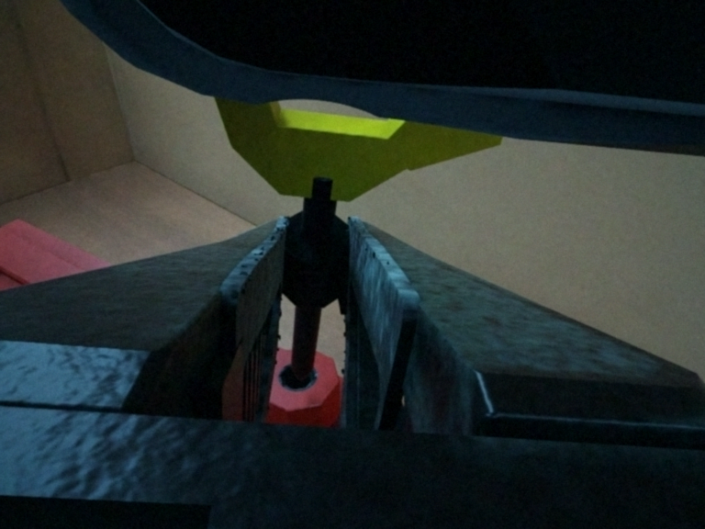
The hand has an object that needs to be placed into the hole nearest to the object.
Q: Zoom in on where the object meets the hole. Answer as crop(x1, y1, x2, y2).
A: crop(180, 240, 390, 450)
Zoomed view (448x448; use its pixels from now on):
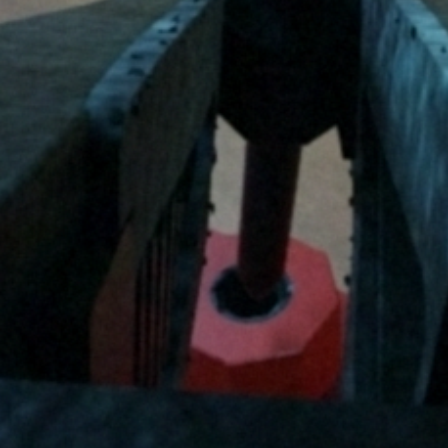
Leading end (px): (258, 291)
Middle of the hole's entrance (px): (251, 291)
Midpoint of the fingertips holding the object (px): (285, 26)
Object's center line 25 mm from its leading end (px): (270, 176)
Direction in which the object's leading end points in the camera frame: [-0.13, 0.66, 0.74]
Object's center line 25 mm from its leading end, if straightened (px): (246, 140)
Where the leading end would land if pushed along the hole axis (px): (260, 318)
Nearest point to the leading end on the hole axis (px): (249, 264)

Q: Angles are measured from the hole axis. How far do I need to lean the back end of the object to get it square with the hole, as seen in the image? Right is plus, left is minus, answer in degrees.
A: -5°

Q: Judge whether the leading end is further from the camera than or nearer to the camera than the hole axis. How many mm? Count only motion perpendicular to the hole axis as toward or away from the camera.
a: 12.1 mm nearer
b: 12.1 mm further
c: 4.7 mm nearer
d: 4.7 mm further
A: c

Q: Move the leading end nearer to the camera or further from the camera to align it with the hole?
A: Further

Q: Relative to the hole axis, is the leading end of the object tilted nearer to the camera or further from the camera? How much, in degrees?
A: 13° further

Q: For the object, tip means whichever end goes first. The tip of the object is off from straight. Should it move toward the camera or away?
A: toward
